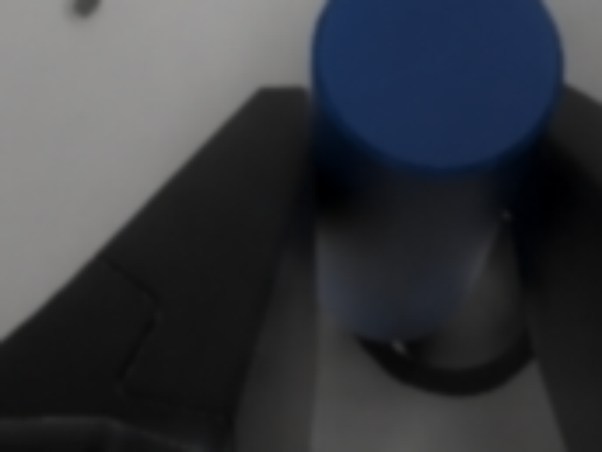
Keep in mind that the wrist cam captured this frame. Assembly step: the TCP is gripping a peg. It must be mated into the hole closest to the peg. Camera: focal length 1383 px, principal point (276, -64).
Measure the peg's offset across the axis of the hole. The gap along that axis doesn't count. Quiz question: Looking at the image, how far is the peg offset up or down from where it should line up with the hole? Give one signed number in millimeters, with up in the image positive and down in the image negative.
+1.4 mm

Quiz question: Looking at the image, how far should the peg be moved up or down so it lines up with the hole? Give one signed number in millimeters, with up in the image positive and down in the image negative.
-1.4 mm

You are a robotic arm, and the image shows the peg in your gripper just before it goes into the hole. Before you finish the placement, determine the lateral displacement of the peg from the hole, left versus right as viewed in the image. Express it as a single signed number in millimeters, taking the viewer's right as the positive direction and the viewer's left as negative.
-5.1 mm

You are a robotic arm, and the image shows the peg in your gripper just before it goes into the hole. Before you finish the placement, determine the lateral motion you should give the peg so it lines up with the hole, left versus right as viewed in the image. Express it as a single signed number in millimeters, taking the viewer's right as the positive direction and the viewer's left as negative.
+5.1 mm

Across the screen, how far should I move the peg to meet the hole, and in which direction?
5.1 mm to the right

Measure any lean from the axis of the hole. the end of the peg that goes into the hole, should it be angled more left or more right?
right

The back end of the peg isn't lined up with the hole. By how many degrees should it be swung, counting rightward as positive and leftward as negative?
-17°

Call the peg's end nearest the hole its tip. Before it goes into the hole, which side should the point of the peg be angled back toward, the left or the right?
It should be angled back toward the right.

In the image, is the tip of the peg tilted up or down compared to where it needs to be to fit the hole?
down
